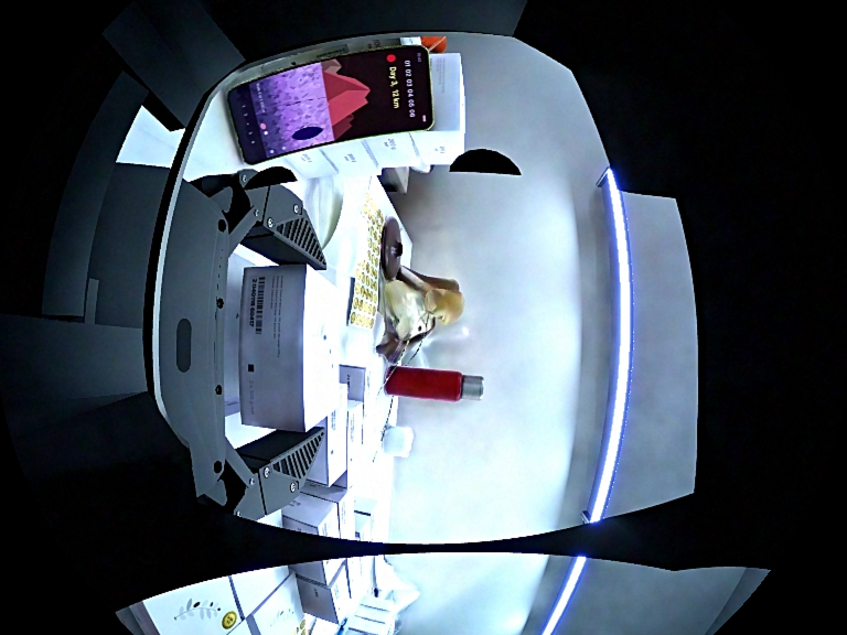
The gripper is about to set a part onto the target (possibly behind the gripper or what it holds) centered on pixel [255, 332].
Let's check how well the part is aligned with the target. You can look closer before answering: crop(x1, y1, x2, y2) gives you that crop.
crop(180, 190, 480, 490)
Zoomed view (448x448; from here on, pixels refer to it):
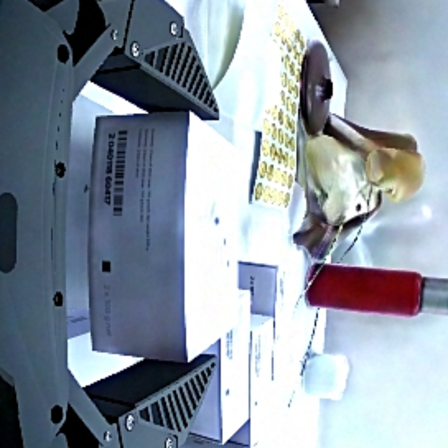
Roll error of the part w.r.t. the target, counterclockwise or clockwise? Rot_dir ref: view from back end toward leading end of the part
counterclockwise
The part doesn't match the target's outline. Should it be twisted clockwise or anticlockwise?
clockwise
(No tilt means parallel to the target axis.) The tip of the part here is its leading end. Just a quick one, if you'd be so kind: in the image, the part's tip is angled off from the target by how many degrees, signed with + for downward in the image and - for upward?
+5°
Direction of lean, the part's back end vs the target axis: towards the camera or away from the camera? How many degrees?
11 degrees away
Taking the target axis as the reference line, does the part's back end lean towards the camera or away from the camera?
away
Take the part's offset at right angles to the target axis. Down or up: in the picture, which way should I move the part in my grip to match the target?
up
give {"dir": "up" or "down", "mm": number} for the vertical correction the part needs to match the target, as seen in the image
{"dir": "up", "mm": 10.0}
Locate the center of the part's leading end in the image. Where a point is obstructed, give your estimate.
(132, 234)
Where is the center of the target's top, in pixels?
(113, 212)
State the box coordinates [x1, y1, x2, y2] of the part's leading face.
[91, 116, 168, 351]
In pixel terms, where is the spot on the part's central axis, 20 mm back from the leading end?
(167, 235)
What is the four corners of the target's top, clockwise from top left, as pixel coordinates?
(77, 91), (171, 141), (150, 305), (42, 312)
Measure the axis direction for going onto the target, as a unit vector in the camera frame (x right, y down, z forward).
[-0.98, -0.06, 0.16]
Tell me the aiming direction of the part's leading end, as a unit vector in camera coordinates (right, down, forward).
[-1.00, 0.00, -0.04]
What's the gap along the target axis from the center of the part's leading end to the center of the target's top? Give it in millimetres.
14.5 mm
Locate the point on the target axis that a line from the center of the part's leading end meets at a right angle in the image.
(133, 215)
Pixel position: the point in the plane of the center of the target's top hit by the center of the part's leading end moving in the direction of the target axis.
(112, 231)
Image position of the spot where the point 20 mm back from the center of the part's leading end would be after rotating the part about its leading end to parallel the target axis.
(163, 239)
